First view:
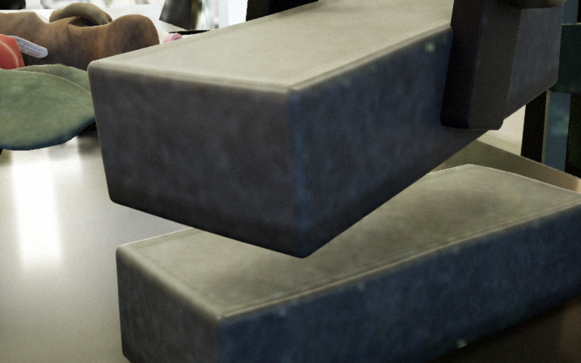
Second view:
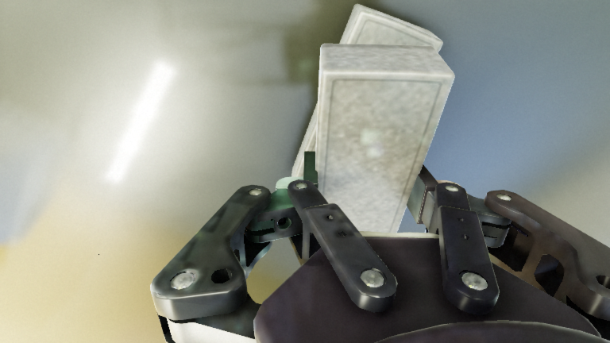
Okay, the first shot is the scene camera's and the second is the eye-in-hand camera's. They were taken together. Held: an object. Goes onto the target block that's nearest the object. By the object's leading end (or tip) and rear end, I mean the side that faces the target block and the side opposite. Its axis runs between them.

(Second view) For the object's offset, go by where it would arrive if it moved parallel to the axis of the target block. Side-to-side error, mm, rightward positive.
-1 mm
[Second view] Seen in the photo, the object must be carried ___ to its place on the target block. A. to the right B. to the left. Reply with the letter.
A
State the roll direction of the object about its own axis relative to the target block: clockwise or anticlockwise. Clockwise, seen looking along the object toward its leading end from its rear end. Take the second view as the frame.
anticlockwise
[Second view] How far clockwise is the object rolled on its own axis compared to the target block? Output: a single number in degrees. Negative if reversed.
-17
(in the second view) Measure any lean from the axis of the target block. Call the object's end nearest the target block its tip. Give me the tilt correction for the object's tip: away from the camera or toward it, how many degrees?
Away from the camera, 7°
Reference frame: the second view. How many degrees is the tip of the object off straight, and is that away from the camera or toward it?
7°, toward the camera
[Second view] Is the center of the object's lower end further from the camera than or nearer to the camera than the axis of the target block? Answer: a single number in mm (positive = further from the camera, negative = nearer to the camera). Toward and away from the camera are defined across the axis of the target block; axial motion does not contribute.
4
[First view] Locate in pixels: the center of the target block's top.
(380, 217)
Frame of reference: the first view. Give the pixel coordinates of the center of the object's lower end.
(373, 134)
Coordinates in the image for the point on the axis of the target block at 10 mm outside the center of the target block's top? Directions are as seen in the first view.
(381, 179)
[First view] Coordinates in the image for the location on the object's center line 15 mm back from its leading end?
(372, 74)
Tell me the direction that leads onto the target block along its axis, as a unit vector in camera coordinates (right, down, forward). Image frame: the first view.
[0.01, 0.96, 0.26]
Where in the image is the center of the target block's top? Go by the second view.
(354, 129)
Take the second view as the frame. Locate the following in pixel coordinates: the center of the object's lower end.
(357, 154)
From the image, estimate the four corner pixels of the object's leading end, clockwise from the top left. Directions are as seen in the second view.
(320, 41), (433, 44), (379, 223), (310, 221)
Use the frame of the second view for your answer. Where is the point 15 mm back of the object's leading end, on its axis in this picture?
(360, 172)
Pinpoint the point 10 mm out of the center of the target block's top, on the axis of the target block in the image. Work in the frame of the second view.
(356, 137)
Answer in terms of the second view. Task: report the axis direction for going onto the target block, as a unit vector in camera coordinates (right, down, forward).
[0.04, -0.59, 0.81]
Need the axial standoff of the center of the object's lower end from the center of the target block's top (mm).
22
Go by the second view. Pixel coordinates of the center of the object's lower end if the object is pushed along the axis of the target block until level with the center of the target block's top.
(353, 135)
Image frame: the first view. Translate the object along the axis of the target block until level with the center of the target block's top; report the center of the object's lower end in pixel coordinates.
(372, 221)
